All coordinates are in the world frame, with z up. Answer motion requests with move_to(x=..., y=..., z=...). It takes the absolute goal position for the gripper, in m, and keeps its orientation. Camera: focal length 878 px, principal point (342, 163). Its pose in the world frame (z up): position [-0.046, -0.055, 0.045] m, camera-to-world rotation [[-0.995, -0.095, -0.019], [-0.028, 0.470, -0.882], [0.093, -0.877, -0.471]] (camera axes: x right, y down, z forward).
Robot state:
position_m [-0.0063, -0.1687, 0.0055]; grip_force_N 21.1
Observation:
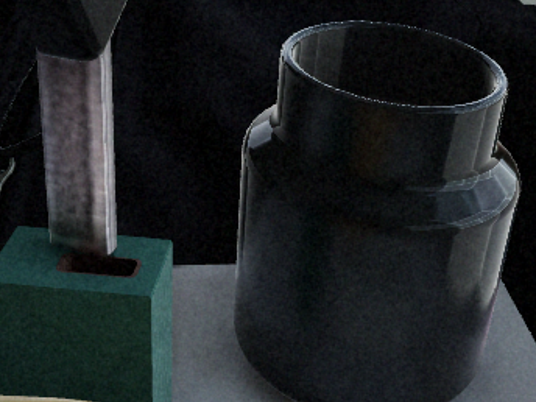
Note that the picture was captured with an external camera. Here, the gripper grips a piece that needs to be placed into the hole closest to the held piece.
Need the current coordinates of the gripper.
[-0.0063, -0.1687, 0.0055]

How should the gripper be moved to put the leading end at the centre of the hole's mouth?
move_to(x=-0.0099, y=-0.1646, z=0.0054)

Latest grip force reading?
21.1 N
